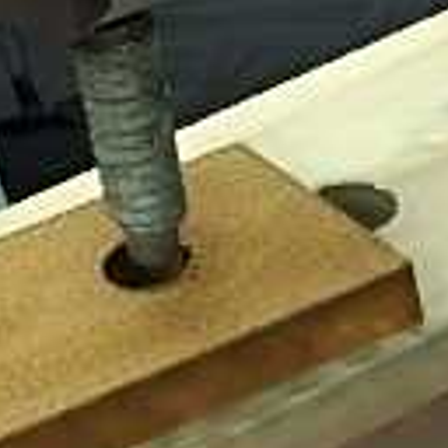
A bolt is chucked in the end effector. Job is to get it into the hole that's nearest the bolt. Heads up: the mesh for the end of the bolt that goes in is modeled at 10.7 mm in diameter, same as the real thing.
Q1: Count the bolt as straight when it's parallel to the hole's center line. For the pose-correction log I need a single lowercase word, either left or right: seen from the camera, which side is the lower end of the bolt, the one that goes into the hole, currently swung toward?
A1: left
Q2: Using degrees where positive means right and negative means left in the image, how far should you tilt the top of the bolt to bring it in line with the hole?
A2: -4.5°
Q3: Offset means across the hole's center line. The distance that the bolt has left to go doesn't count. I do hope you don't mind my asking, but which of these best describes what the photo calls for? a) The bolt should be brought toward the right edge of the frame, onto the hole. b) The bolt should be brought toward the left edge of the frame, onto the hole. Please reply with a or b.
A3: b
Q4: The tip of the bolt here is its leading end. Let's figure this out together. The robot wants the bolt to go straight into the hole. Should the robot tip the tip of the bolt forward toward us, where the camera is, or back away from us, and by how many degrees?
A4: Forward toward us, 5.1 degrees.
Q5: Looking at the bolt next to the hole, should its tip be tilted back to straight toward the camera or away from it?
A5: Its tip should be tilted back toward the camera.
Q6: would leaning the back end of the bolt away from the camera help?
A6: yes
